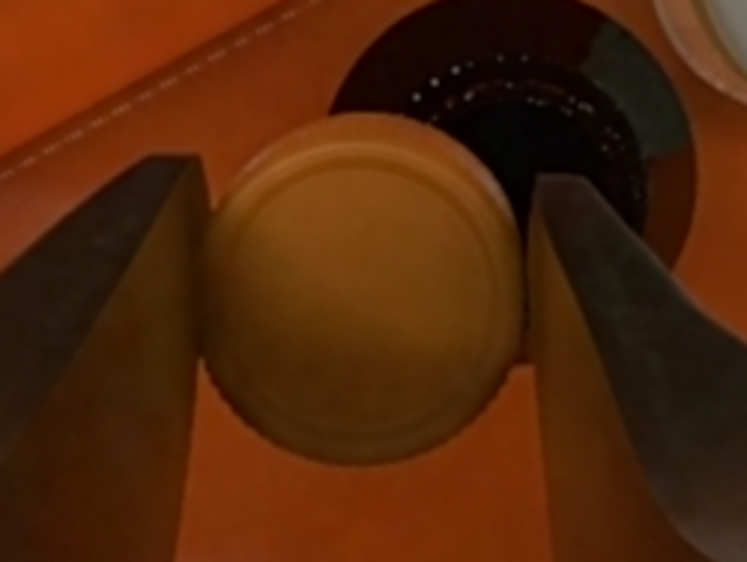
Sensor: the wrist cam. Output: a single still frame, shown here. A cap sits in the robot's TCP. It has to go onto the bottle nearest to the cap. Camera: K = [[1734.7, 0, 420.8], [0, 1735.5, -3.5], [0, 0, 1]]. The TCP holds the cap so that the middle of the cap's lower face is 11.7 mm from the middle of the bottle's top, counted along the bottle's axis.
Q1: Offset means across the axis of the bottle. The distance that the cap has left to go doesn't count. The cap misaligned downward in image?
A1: Yes

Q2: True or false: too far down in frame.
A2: True

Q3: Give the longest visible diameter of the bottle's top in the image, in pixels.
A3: 245 px

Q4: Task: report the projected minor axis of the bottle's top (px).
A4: 239 px

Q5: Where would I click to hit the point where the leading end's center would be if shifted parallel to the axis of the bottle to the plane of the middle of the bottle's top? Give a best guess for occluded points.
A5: (372, 255)

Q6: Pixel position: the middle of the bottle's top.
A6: (516, 204)

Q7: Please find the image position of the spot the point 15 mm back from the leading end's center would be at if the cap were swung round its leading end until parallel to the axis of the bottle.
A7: (354, 296)

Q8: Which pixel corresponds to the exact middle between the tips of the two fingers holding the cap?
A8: (358, 141)

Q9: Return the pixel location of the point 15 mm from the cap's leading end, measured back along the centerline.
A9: (358, 297)

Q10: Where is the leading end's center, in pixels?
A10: (365, 271)

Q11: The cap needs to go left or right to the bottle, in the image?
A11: Right

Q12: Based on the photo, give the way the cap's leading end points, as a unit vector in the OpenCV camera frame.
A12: [0.01, 0.01, 1.00]

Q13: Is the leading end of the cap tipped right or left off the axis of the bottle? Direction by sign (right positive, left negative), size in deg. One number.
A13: -1
